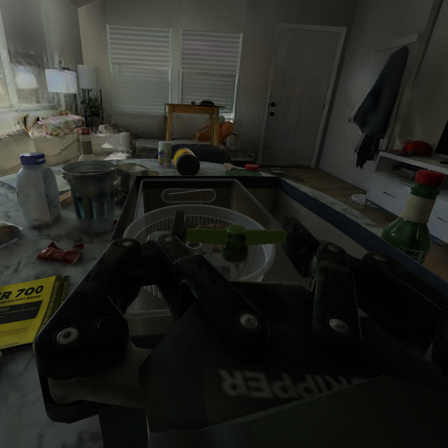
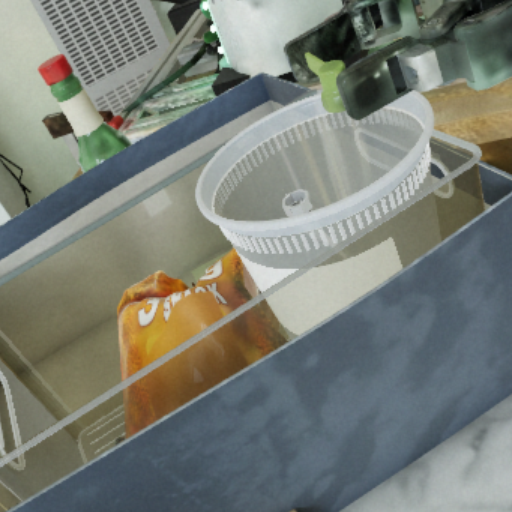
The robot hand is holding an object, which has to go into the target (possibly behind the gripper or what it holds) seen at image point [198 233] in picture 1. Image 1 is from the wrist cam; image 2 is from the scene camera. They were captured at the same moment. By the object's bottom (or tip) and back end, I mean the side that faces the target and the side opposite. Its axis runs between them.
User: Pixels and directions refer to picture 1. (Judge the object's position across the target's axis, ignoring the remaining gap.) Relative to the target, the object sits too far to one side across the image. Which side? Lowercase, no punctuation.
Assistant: right
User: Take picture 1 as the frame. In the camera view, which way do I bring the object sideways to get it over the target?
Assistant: To the left
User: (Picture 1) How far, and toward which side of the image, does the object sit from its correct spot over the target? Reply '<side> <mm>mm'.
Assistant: right 26.6mm
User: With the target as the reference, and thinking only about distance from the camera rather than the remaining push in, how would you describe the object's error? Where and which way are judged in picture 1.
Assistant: Closer to the camera than the target
